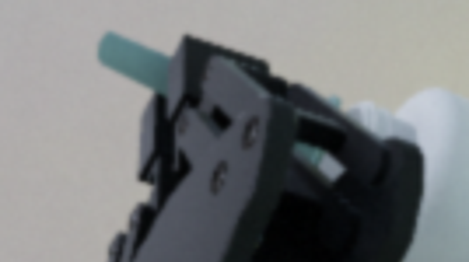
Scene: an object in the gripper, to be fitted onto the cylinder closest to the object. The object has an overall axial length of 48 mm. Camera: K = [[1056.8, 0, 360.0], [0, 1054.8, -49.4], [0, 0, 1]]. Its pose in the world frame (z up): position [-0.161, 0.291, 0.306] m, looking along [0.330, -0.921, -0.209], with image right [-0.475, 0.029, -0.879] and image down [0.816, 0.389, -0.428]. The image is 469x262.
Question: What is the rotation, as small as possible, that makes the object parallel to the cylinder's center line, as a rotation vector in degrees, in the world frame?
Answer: [-4, -1, 0]
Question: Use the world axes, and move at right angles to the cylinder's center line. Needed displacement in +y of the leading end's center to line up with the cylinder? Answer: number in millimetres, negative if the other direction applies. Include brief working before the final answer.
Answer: Move down in the image ≈ 0.0 mm, along [0.86, 0.51, 0.00]
Move away from the camera ≈ -0.1 mm, along [0.51, -0.86, 0.00]
y: 0.0 × 0.51 + -0.1 × -0.86 = 0.1 mm
Answer: +0.1
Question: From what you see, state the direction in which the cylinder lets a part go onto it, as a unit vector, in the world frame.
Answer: [0.00, 0.00, -1.00]
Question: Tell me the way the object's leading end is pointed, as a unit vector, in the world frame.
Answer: [-0.01, 0.06, -1.00]
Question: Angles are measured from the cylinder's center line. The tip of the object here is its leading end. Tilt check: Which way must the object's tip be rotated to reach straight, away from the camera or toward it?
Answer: The tip must be rotated 3° away from the camera.
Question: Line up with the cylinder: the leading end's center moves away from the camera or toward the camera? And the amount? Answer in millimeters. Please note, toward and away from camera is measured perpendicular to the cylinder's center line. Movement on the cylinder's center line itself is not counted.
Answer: Unclear from this view: somewhere between 2.0 mm toward and 10.0 mm away. A closer look or another angle would help.
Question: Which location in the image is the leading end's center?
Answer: (316, 145)
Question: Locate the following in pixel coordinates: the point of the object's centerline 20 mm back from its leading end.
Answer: (228, 104)
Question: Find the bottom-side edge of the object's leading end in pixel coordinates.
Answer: (294, 194)
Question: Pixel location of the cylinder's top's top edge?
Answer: (360, 100)
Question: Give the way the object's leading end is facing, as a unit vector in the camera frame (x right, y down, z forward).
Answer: [0.89, 0.44, 0.15]
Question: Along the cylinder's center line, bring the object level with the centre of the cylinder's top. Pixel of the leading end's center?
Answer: (337, 154)
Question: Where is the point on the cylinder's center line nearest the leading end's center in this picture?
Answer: (317, 145)
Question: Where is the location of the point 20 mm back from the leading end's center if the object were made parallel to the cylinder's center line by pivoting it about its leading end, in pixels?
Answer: (228, 106)
